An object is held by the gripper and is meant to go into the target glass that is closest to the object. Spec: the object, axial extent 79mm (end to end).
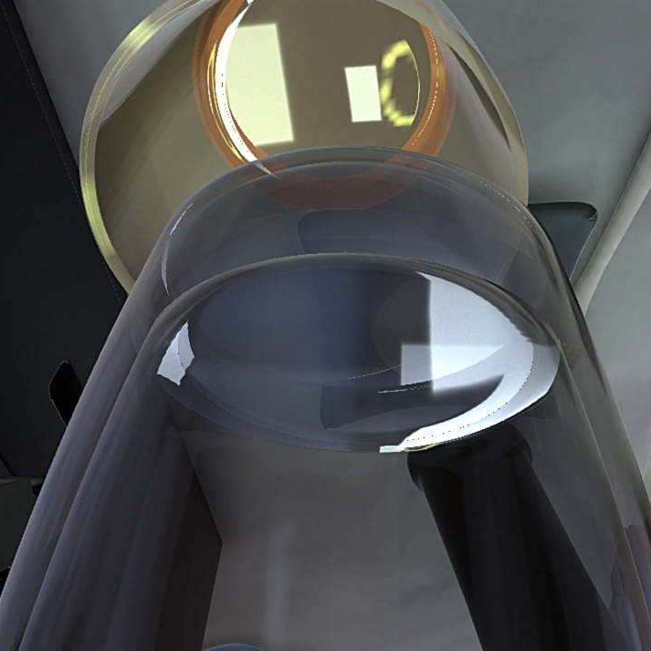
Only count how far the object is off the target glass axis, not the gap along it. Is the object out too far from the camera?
Yes
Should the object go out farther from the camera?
No
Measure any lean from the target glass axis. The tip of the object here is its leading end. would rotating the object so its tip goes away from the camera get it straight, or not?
yes
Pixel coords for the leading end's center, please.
(359,297)
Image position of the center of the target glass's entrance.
(309,218)
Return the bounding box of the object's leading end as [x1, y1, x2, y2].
[157, 137, 558, 391]
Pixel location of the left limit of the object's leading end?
(161,283)
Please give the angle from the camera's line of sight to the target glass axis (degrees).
27
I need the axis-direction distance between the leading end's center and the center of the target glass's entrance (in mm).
9.7
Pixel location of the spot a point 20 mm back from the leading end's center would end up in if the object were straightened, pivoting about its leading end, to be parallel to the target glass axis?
(359,381)
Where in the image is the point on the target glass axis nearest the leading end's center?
(305,248)
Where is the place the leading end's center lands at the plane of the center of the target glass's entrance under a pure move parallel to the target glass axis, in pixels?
(359,265)
